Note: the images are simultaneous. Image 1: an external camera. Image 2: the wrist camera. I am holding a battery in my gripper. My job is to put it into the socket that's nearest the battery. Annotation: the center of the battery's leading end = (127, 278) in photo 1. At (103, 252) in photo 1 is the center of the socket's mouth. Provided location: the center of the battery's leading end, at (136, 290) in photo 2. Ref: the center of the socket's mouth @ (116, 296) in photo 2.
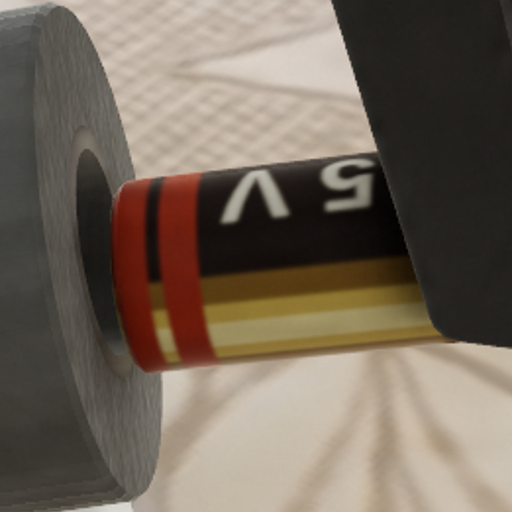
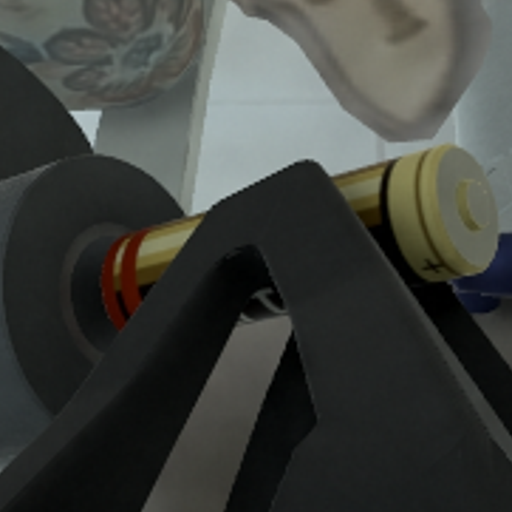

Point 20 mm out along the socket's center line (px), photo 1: (372, 208)
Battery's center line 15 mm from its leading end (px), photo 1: (329, 256)
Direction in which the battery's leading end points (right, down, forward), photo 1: [-0.97, 0.08, 0.22]
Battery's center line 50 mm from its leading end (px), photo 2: (478, 204)
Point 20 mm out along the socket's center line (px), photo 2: (234, 267)
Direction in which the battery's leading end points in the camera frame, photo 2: [-0.80, 0.29, 0.52]
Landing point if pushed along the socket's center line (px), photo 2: (128, 292)
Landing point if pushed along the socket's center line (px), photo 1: (108, 281)
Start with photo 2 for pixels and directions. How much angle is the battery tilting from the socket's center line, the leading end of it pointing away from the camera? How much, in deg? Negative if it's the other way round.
-3.0
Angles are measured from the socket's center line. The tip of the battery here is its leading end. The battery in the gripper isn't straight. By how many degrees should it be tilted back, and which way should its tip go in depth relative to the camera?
3.0°, tip away from the camera
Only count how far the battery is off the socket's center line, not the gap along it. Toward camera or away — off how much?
2.1 mm away from the camera.
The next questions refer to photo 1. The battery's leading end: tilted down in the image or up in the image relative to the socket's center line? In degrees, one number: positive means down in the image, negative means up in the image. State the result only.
-2.9
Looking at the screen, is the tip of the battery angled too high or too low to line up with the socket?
Too high
